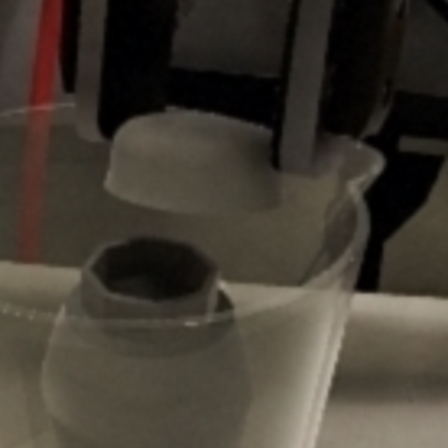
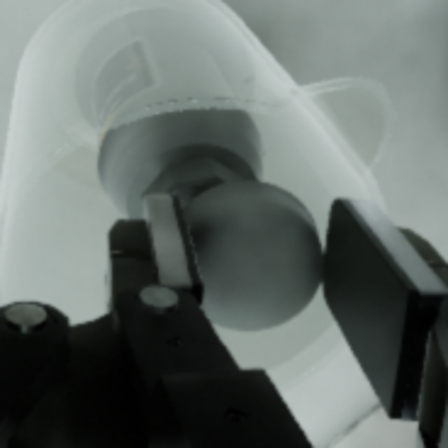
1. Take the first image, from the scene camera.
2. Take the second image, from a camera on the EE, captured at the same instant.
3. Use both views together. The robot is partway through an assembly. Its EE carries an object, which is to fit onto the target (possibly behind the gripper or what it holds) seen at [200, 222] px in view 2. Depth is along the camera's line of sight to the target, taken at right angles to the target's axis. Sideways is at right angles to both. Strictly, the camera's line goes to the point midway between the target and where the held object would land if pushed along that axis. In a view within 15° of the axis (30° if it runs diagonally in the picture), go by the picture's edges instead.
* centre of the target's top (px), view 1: [151, 268]
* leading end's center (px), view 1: [195, 189]
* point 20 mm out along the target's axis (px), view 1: [157, 160]
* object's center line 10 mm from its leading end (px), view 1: [200, 129]
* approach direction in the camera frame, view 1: [-0.18, 0.88, 0.43]
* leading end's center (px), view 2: [242, 249]
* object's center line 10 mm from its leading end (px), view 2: [253, 274]
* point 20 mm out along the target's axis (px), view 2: [220, 284]
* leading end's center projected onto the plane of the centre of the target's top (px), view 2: [225, 205]
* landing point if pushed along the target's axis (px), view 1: [189, 266]

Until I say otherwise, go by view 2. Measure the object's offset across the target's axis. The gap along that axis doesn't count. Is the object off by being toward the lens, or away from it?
Toward the lens, 2.0 mm.

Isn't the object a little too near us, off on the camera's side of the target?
Yes

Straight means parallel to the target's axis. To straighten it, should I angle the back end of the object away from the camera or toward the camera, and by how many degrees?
Away from the camera, 11 degrees

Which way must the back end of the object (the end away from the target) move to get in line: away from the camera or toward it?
Away from the camera
